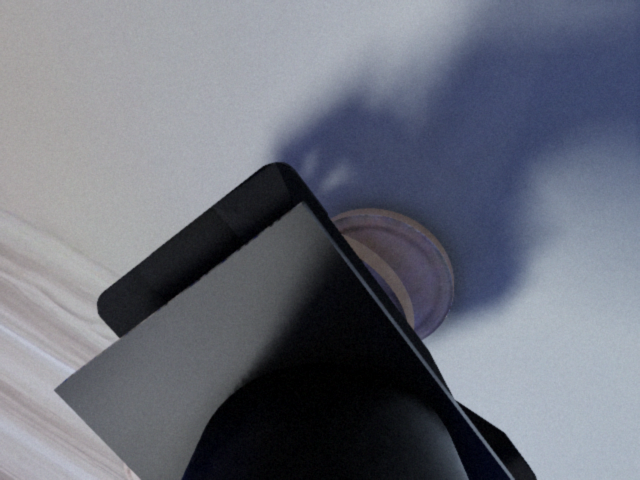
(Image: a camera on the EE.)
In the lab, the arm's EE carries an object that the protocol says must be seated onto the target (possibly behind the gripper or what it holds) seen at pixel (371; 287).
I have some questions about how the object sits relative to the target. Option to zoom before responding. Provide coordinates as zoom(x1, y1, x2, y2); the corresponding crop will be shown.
zoom(210, 40, 580, 410)
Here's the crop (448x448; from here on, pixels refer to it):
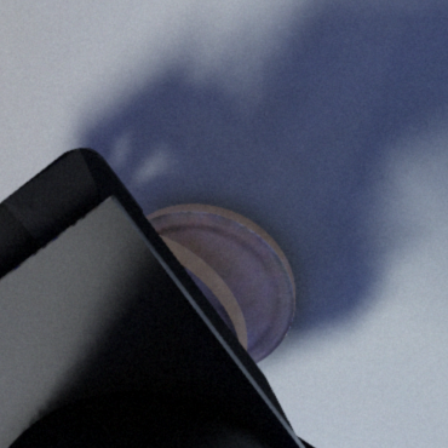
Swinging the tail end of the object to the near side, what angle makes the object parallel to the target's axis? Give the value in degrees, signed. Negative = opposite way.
11
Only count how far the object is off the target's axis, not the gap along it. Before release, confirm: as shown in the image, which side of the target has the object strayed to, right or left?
Left
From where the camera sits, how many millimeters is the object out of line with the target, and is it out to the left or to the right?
14.8 mm, to the left
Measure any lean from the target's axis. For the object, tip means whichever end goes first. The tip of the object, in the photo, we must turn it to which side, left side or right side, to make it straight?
left
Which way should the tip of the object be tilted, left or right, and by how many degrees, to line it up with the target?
Left, 7 degrees
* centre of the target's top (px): (195, 299)
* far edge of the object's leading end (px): (129, 371)
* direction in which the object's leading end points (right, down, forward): [0.46, -0.51, 0.73]
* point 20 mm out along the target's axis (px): (185, 326)
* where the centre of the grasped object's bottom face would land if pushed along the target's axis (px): (160, 290)
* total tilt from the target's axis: 13°
